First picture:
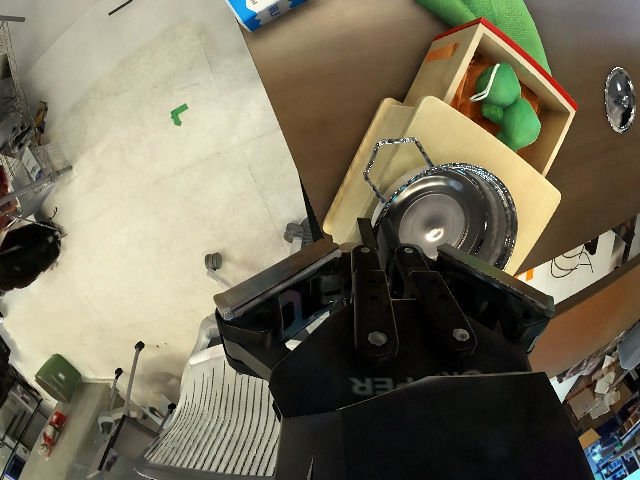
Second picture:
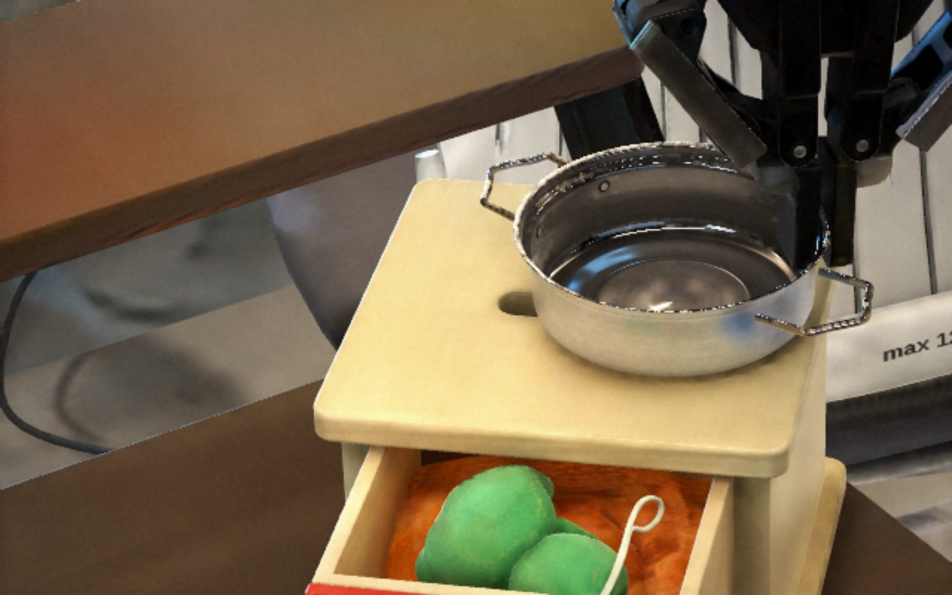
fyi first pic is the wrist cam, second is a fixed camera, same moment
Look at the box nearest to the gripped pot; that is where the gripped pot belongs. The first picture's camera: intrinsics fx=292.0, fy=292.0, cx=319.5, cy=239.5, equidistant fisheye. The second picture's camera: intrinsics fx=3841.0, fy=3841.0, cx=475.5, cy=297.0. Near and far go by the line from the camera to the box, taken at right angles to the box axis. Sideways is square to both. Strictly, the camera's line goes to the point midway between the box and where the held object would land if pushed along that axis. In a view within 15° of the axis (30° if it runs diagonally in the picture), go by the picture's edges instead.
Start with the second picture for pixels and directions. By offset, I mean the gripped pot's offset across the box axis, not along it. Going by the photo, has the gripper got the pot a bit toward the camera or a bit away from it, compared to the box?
A bit toward the camera, 4.8 mm.
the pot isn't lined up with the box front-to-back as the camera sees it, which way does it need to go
back, away from the camera
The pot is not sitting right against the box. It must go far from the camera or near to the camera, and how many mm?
Far from the camera, by 4.8 mm.
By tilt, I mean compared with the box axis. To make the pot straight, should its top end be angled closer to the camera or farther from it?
It should be angled farther from the camera.
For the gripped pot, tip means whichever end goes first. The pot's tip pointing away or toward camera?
away
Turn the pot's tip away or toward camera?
toward
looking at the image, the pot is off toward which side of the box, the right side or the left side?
the right side
